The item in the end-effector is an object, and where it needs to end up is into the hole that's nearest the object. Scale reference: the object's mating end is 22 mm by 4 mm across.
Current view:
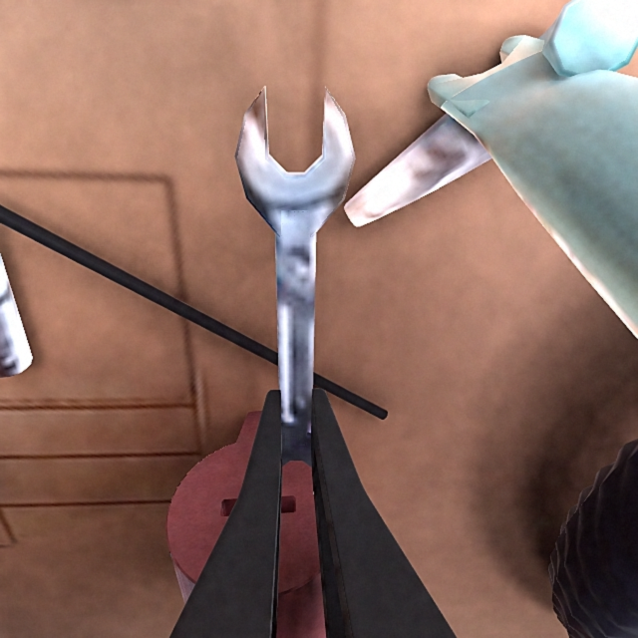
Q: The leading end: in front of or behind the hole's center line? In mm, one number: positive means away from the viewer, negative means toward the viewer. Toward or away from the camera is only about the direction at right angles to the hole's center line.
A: -3.9

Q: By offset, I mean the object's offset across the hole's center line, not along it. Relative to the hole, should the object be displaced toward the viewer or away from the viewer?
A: Away from the viewer

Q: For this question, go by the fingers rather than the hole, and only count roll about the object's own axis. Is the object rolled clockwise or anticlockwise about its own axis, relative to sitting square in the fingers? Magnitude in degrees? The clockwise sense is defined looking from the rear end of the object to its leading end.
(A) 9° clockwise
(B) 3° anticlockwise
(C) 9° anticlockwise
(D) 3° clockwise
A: D

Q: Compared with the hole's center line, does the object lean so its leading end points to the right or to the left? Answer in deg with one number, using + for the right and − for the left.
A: -1

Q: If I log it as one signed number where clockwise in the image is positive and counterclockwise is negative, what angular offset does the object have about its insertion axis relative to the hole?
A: 2°

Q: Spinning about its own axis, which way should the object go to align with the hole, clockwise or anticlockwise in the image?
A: It should go anticlockwise.

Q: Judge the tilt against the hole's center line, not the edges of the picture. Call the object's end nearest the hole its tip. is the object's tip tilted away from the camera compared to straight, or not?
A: no
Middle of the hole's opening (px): [258, 505]
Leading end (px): [296, 490]
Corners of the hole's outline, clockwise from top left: [222, 499], [295, 495], [296, 512], [220, 516]
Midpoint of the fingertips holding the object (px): [295, 399]
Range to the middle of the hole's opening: 16.8 cm
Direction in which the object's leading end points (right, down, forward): [-0.02, 0.86, 0.52]
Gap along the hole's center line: 11.4 mm
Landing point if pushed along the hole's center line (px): [296, 512]
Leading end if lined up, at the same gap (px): [256, 483]
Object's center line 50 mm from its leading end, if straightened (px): [293, 365]
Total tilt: 3°
